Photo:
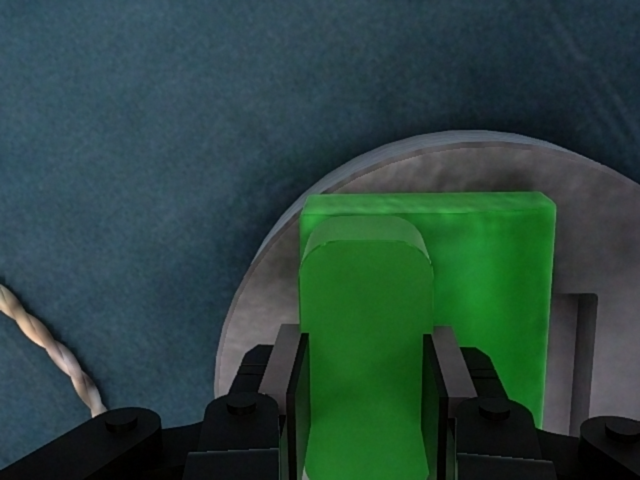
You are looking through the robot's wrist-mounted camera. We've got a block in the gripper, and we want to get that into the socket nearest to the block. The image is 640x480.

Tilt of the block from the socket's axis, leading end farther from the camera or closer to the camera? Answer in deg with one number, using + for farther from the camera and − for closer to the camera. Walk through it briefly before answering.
If it were straight, the block would be seen about 21° from end-on
It's seen about 21° from end-on
Its rear end leans 21 - 21 = 0°
Final answer: 0
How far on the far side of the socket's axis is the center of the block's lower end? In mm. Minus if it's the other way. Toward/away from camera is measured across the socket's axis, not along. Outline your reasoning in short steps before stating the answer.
Leading end at (421, 305), socket at (474, 404)
Gap along the axis ≈ 1.9 mm
Pushed straight in, it lands at (420, 303)
Its miss has a component of 111.7 px closer to the camera
Scale that way ≈ 3.19 px/mm
Offset = 111.7 / 3.19 = 35.0 mm
Final answer: -35.0
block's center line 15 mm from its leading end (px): (426, 325)
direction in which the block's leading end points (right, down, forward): [0.06, -0.25, 0.97]
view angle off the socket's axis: 29°
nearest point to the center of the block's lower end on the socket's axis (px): (475, 407)
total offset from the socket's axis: 35.6 mm
